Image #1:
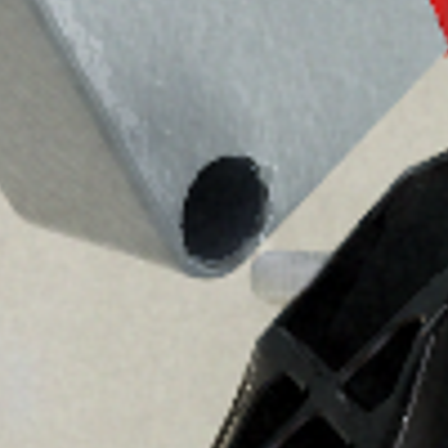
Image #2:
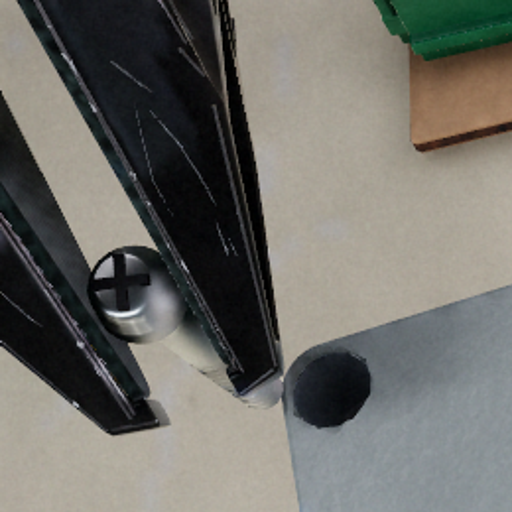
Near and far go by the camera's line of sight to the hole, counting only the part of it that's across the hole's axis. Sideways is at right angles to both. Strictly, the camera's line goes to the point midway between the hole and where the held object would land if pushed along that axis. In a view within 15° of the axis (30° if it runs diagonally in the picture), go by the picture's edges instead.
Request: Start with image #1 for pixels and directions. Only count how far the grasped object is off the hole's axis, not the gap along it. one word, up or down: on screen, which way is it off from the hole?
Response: down
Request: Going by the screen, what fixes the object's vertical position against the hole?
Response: Bring it higher
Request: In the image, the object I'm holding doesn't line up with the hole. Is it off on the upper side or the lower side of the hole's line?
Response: lower
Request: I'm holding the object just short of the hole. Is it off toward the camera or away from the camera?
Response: It's off away from the camera.
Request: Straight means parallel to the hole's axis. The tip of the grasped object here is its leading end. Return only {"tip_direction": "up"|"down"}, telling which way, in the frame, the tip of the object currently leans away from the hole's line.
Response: {"tip_direction": "down"}
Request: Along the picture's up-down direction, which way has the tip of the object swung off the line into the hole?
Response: Downward
